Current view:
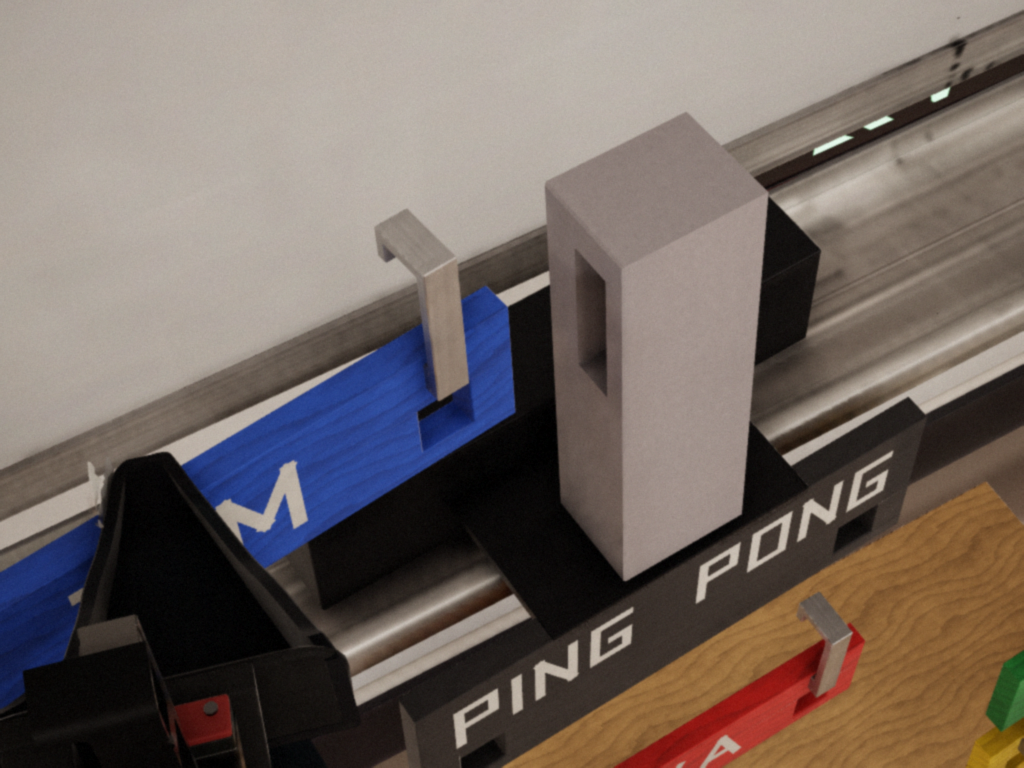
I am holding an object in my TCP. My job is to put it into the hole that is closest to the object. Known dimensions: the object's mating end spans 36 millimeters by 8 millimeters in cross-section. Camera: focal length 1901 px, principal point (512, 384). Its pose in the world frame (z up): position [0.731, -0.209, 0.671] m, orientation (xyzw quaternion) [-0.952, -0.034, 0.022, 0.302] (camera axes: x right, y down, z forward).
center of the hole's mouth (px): (591, 324)
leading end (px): (501, 350)
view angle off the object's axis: 69.5°
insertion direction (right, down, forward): [0.84, -0.45, 0.30]
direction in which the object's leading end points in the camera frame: [0.80, -0.49, 0.35]
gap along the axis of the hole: 0.019 m
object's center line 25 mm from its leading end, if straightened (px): (401, 402)
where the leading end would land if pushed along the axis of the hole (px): (576, 311)

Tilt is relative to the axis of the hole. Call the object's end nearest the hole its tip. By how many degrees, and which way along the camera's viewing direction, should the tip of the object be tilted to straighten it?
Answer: 3.1° toward the camera

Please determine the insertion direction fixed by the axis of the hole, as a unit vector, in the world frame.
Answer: [0.80, 0.60, 0.00]

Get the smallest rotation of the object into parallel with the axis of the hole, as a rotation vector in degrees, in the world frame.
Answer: [0, -1, -5]

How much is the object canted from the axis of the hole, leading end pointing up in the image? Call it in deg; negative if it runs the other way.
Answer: 3.4

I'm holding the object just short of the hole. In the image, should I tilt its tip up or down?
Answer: Down

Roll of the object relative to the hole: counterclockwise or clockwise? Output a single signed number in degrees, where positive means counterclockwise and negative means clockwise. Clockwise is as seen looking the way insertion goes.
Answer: 0.4

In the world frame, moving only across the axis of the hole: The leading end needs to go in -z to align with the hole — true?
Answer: no

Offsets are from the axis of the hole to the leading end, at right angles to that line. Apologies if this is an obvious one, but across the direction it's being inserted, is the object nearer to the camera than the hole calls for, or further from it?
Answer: further

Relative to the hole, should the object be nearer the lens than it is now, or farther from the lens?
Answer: Nearer

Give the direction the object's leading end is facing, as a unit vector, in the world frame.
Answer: [0.75, 0.66, -0.01]
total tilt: 4.6°
